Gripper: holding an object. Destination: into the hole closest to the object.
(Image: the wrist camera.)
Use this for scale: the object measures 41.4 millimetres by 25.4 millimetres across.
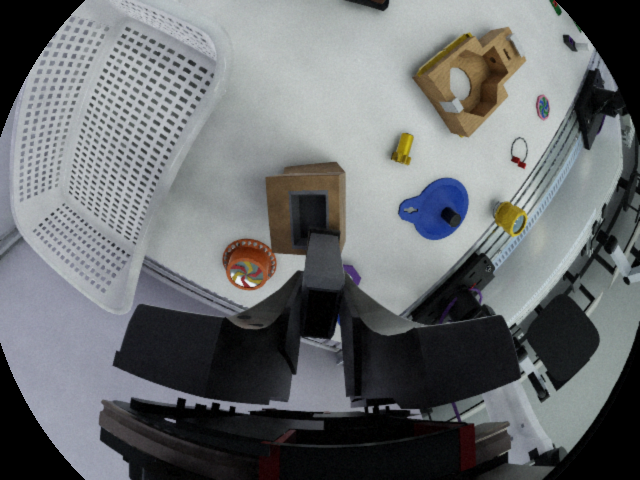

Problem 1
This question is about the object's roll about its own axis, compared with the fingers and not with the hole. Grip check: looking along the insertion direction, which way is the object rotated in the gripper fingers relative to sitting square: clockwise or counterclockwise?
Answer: Clockwise

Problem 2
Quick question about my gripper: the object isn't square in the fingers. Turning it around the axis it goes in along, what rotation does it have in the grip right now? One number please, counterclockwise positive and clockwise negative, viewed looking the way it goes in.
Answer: -7°

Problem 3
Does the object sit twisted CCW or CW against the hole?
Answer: It sits twisted 8° CW.

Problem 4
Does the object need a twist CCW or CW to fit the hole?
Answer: It needs an 8° twist CCW.

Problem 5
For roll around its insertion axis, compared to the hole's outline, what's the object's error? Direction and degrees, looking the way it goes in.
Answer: Clockwise 8°

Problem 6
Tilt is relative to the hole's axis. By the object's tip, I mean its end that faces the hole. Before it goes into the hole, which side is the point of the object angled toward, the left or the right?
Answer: It's angled toward the left.

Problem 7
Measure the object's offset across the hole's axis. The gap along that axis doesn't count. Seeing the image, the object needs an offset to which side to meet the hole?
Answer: The left

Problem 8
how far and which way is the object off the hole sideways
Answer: 12.8 mm right

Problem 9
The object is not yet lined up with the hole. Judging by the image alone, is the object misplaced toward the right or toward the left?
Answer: Toward the right

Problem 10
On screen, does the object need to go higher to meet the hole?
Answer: Yes
